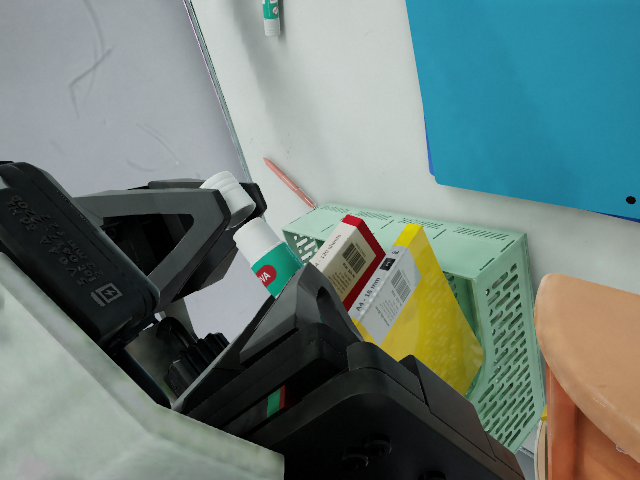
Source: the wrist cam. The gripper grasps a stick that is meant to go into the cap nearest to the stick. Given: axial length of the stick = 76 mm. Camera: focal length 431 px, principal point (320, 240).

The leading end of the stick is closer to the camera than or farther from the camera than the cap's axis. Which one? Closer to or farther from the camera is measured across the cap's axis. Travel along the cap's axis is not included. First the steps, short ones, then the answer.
Leading end at (246, 227), cap at (238, 217)
Gap along the axis ≈ 7.3 mm
Pushed straight in, it lands at (236, 214)
Its miss has a component of 3.1 px closer to the camera
Scale that way ≈ 0.64 px/mm
Offset = 3.1 / 0.64 = 4.8 mm
=> closer
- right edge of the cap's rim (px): (254, 205)
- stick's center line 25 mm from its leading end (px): (280, 270)
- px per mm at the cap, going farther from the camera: 0.6
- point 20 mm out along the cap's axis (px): (265, 250)
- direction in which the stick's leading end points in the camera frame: [-0.62, -0.78, 0.07]
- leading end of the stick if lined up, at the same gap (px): (248, 229)
